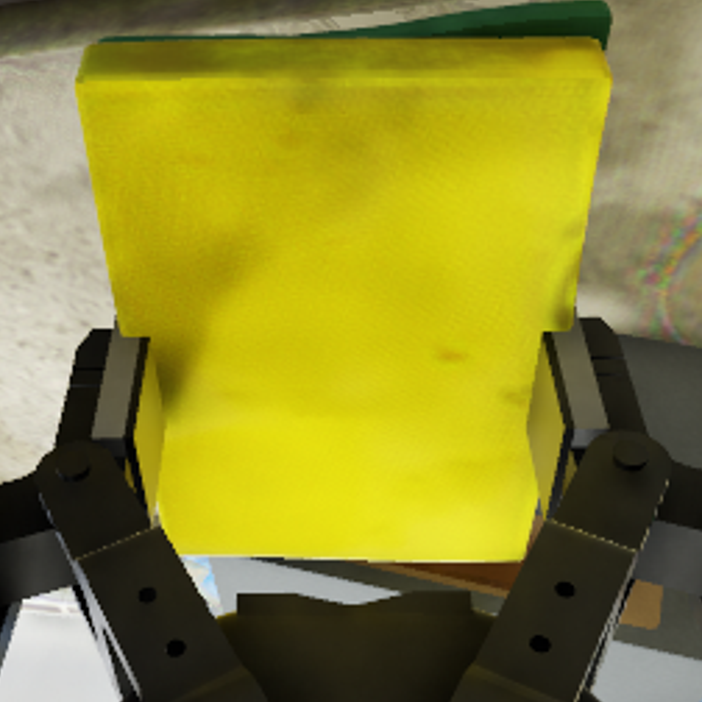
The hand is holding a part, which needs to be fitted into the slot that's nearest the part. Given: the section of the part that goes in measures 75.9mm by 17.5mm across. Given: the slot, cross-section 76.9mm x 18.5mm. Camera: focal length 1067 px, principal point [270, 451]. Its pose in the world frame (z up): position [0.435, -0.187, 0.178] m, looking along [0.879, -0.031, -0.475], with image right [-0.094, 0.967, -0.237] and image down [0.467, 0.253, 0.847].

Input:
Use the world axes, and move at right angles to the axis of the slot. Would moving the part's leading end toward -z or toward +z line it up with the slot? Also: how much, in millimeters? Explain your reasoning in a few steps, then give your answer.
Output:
Move to the right ≈ 24.5 mm, along [-0.16, 0.98, -0.09]
Move further from the camera ≈ 8.8 mm, along [0.02, -0.09, -1.00]
z: 24.5 × -0.09 + 8.8 × -1.0 = -11.0 mm
Final answer: -z, 11.0 mm

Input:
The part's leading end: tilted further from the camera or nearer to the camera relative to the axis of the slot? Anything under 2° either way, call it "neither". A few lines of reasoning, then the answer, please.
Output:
If it were straight, the part would be seen about 26° from end-on
It's seen about 39° from end-on
Its tail end leans 39 - 26 = 13° further from the camera, so its leading end points nearer to the camera
Final answer: nearer

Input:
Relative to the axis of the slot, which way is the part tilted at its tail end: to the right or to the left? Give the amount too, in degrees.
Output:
left, 1°

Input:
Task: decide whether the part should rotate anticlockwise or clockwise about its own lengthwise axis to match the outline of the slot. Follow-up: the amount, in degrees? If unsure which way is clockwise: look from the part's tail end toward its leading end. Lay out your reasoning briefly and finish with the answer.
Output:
Across its leading end, its midline runs from [169, 533] to [519, 535]
Matched to the slot, that would run from [178, 502] to [518, 568]
So it's rolled about 13° anticlockwise
Final answer: clockwise, 13°

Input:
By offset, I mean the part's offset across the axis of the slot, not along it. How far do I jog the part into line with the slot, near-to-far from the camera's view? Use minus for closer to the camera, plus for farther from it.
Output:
+8.8 mm

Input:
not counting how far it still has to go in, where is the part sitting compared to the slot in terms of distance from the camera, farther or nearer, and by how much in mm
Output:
nearer, 8.8 mm

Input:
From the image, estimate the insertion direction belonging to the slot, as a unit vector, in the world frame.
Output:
[0.99, 0.16, 0.00]

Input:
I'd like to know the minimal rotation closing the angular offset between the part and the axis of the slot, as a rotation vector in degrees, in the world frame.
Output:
[-2, 13, -2]
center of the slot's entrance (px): [453, 542]
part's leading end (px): [342, 534]
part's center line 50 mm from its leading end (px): [342, 360]
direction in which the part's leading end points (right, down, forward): [0.05, 0.68, 0.73]
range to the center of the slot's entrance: 24.9 cm
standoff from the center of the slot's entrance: 16.7 mm
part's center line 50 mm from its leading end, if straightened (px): [341, 409]
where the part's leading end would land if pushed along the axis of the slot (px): [342, 566]
